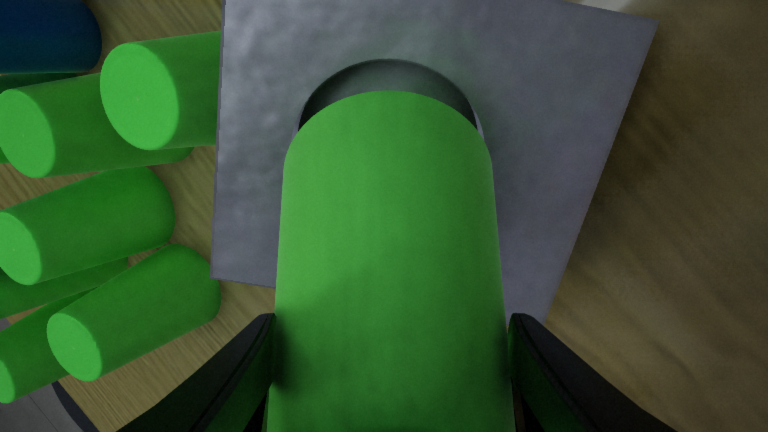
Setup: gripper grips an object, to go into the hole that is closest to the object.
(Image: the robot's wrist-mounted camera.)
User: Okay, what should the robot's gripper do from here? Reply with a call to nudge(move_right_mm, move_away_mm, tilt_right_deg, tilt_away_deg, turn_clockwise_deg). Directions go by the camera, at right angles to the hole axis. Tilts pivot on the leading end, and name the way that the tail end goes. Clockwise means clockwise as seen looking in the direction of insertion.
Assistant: nudge(-0.2, -0.9, -1, -17, 0)
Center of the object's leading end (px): [387, 185]
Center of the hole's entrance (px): [387, 159]
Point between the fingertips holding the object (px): [390, 341]
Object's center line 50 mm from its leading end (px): [389, 323]
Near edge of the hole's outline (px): [388, 58]
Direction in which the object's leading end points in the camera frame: [0.00, -0.66, 0.75]
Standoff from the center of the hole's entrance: 21.8 mm
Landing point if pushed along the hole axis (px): [388, 162]
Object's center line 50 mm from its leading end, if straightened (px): [387, 271]
